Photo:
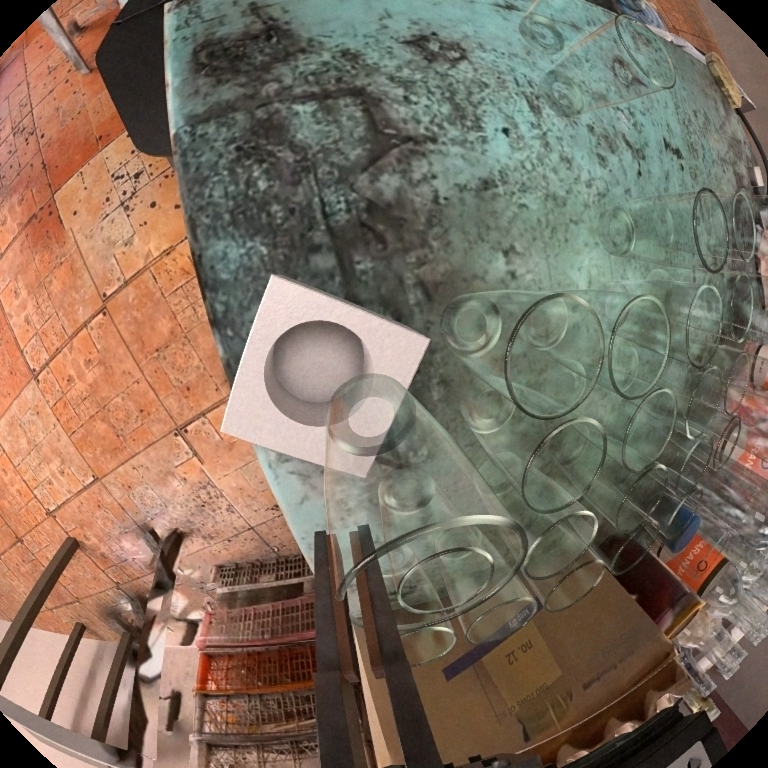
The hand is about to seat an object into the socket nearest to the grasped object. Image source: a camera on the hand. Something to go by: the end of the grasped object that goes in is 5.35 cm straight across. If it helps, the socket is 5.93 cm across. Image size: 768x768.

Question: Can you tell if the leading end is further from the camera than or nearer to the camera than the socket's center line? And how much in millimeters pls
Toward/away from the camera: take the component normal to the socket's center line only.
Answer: Further, 22.8 mm
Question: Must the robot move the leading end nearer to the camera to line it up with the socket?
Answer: Yes
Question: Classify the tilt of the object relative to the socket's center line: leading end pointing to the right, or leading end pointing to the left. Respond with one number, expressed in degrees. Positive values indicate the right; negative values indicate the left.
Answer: -1.2
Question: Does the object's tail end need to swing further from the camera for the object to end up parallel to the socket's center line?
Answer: No
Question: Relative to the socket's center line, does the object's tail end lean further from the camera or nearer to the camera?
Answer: Further
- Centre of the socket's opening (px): (318, 375)
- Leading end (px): (369, 412)
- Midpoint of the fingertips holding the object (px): (345, 543)
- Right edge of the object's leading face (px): (410, 401)
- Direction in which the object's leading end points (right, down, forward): [-0.23, -0.43, 0.87]
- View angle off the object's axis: 32.3°
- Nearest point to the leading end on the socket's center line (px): (319, 381)
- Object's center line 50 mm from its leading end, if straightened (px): (388, 458)
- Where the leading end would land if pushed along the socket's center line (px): (366, 405)
